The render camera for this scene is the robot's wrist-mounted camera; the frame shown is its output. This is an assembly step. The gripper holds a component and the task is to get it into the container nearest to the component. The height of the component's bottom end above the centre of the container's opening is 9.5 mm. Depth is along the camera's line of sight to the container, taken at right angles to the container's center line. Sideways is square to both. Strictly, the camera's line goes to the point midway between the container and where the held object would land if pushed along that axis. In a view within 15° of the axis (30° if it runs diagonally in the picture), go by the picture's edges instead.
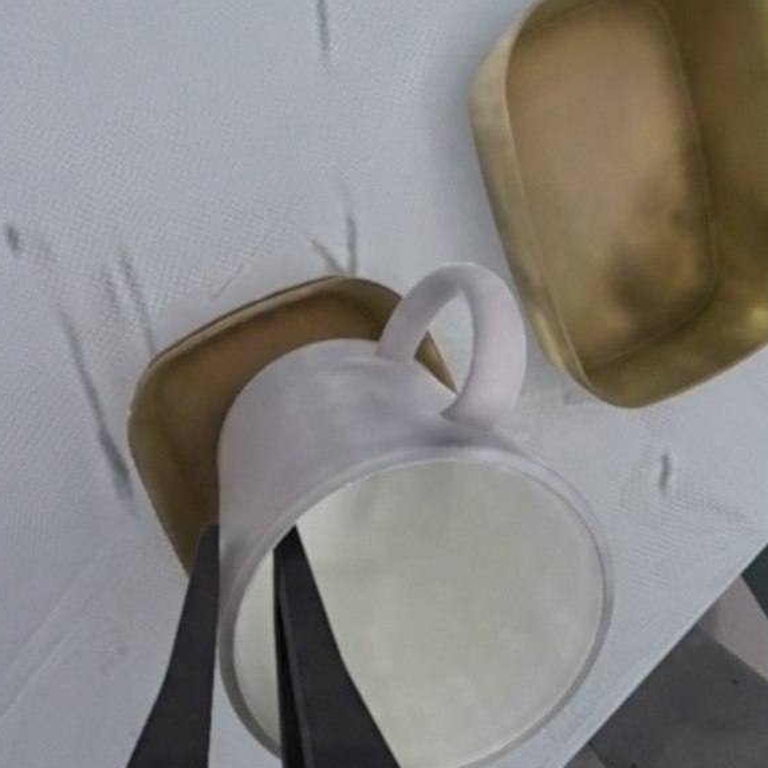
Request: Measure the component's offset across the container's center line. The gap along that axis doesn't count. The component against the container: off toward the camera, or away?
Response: toward the camera

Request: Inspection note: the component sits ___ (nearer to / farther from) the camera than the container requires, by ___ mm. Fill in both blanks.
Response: Nearer to, 26 mm

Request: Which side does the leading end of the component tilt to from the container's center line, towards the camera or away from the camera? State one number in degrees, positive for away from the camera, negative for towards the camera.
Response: -1

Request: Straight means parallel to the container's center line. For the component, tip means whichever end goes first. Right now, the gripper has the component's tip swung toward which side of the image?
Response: Right
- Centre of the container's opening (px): (340, 516)
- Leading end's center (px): (340, 457)
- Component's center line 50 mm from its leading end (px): (377, 533)
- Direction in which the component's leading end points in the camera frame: [-0.15, -0.30, 0.94]
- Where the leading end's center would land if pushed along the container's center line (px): (334, 447)
